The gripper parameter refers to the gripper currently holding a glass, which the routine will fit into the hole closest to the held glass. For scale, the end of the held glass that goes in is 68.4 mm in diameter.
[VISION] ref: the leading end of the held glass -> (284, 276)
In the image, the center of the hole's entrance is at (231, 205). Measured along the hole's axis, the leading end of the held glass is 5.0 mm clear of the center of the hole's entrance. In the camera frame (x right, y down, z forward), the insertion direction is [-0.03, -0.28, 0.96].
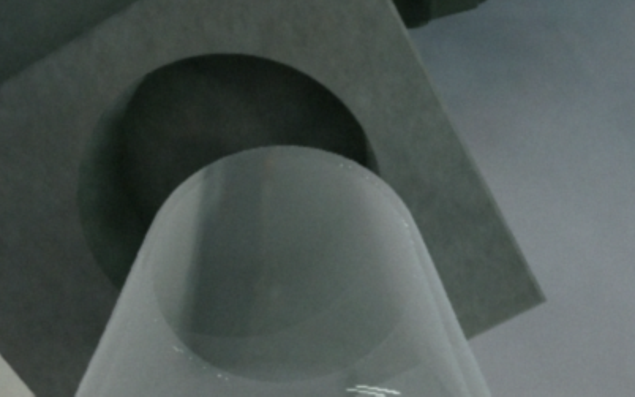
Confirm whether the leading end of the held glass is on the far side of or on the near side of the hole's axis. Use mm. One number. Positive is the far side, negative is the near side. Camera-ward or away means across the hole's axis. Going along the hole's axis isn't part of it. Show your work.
Leading end at (284, 276), hole at (231, 205)
Gap along the axis ≈ 5.0 mm
Pushed straight in, it lands at (285, 266)
Its miss has a component of 54.1 px to the far side
Scale that way ≈ 3.72 px/mm
Offset = 54.1 / 3.72 = 14.5 mm
So: 14.5
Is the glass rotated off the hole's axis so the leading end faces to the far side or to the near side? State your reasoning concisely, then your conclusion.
If it were straight, the glass would be seen about 29° from end-on
It's seen about 33° from end-on
Its rear end leans 33 - 29 = 4° to the far side, so its leading end points to the near side
So: near side
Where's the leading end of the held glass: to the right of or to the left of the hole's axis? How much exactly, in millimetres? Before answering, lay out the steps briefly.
Leading end at (284, 276), hole at (231, 205)
Gap along the axis ≈ 5.0 mm
Pushed straight in, it lands at (285, 266)
Its miss has a component of 61.4 px right
Scale that way ≈ 4.06 px/mm
Offset = 61.4 / 4.06 = 15.1 mm
So: 15.1 mm right
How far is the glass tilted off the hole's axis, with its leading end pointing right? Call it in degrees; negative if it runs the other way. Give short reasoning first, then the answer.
Leading end at (284, 276)
30 mm back along its center line: (284, 360)
If it were straight, that would be at (282, 351)
The difference has a component of 4.0 px right
At about 5.09 px/mm, that's 4.0 / 5.09 = 0.8 mm
Its rear end leans asin(0.8 / 30) = 2° that way, so its leading end points left
So: -2
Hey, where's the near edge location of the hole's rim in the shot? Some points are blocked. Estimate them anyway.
(249, 54)
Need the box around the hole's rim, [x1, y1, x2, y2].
[78, 53, 382, 337]
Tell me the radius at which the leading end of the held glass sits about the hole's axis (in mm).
21.0
